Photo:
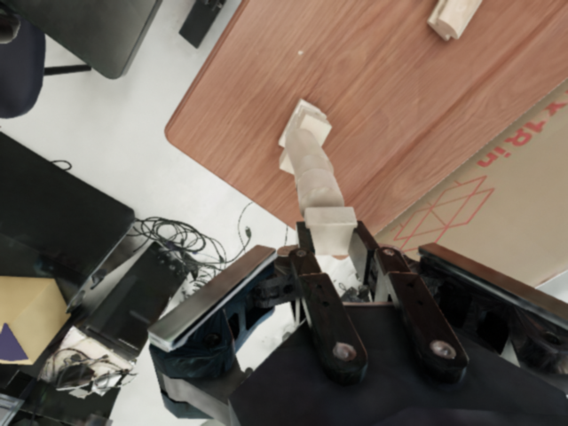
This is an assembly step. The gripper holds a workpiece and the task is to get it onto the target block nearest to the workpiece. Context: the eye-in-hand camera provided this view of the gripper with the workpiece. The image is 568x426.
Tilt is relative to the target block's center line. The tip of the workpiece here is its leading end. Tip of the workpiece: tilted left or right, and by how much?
Right by 5°
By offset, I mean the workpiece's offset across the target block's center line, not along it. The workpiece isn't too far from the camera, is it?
Yes, it is.
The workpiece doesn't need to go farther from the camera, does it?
No, it doesn't.
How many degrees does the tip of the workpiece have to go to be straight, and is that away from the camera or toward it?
13°, away from the camera
